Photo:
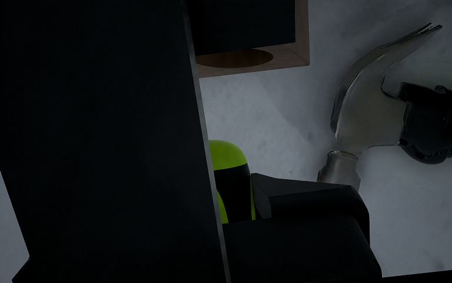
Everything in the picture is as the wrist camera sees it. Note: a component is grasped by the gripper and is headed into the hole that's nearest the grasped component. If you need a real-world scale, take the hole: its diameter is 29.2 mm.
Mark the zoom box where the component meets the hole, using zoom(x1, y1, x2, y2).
zoom(90, 0, 320, 230)
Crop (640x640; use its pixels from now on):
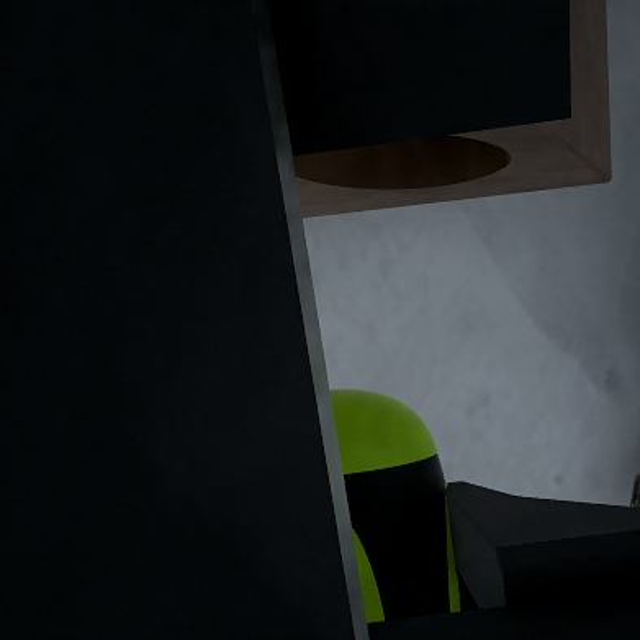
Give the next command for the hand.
Tilt the component's rear end 5° to the left and 8° nearer to the camera, pivoting on its leading end. Shift the component 8.9 mm to the right and 4.0 mm nearer to the camera. Then slide it straight in.
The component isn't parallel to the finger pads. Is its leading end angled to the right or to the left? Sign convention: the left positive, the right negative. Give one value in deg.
-1
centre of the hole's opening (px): (397, 163)
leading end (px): (333, 389)
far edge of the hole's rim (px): (394, 189)
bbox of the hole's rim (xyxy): [283, 132, 510, 189]
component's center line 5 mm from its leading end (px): (337, 427)
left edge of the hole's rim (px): (283, 165)
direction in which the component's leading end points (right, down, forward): [-0.11, -0.99, -0.08]
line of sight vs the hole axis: 76°
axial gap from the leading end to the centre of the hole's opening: 28.7 mm
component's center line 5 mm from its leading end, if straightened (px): (333, 427)
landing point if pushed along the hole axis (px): (329, 172)
